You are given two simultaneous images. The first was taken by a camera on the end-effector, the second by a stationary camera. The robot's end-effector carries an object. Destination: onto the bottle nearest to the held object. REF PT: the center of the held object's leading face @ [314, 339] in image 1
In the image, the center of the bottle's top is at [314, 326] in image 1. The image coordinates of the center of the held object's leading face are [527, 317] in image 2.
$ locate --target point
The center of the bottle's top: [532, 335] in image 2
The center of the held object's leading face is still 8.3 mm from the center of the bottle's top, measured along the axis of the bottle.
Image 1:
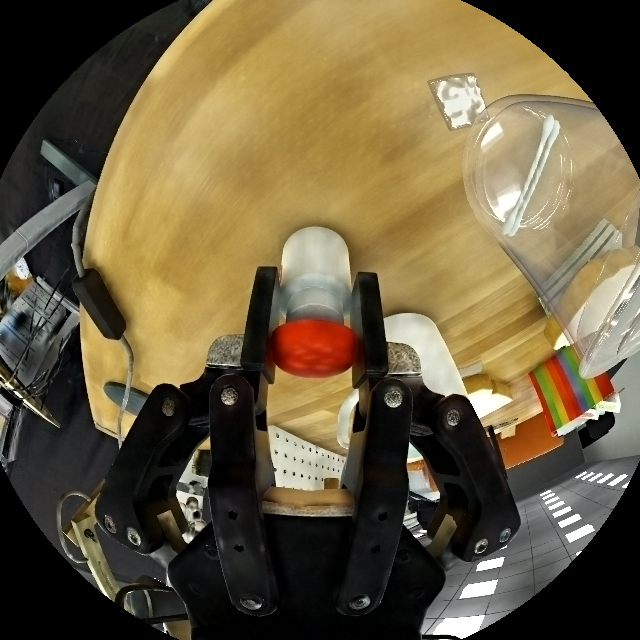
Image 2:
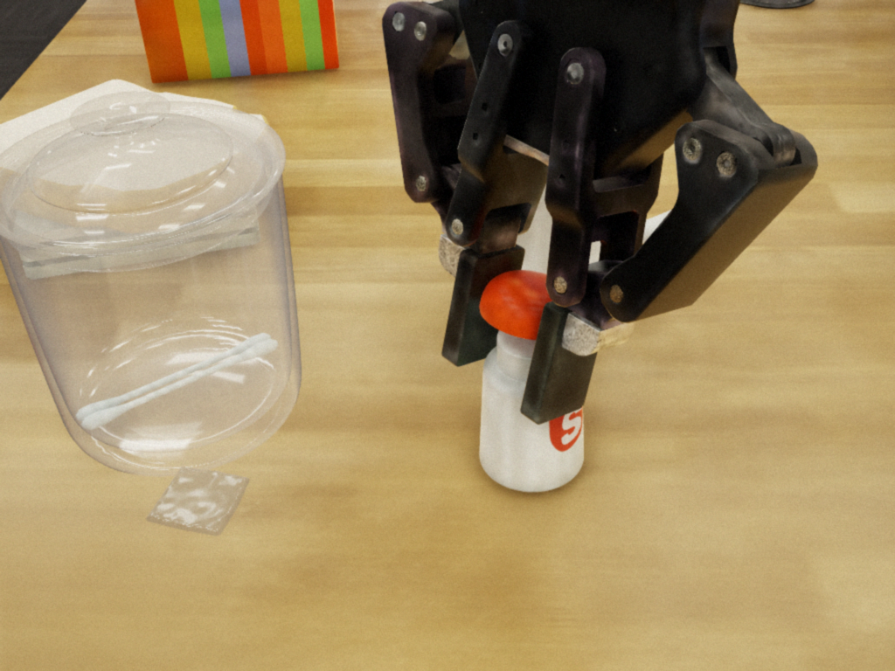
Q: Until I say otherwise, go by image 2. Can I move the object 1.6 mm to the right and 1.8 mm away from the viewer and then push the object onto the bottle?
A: Not yet. Tilt the object's rear end 10° to the left and 9° toward the viewer, pivoting on its leading end. Then make that move, and guide it straight on.
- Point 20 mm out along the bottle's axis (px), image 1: [314, 372]
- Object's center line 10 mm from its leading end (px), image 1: [313, 367]
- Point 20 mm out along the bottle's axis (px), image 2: [533, 281]
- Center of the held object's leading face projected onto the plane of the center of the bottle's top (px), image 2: [527, 339]
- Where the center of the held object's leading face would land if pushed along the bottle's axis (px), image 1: [314, 322]
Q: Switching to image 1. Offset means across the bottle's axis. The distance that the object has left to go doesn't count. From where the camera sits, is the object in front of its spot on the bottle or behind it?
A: in front
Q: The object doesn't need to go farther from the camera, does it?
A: Yes, it does.
